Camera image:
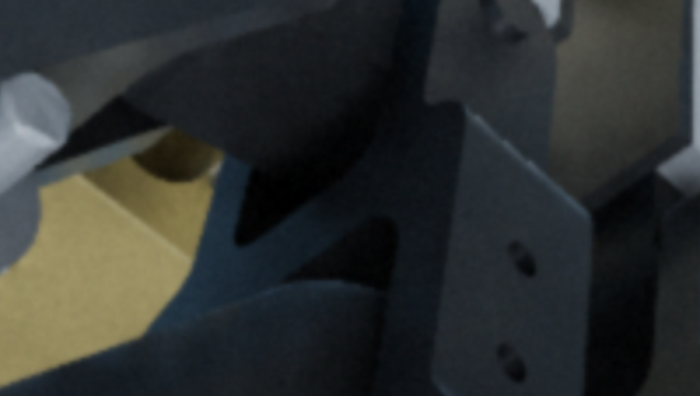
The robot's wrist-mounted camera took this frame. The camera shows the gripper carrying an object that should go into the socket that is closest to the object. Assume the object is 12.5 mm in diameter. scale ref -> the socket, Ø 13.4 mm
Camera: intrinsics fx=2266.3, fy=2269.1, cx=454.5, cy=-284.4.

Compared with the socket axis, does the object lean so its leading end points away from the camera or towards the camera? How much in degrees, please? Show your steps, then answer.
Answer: Leading end at (225, 187)
10 mm back along its center line: (292, 133)
If it were straight, that would be at (286, 143)
The difference has a component of 12.9 px away from the camera
At about 6.66 px/mm, that's 12.9 / 6.66 = 1.9 mm
Its rear end leans asin(1.9 / 10) = 11° that way, so its leading end points towards the camera
Answer: 11 deg towards
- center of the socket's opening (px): (162, 122)
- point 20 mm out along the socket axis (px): (282, 31)
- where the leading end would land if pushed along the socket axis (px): (215, 195)
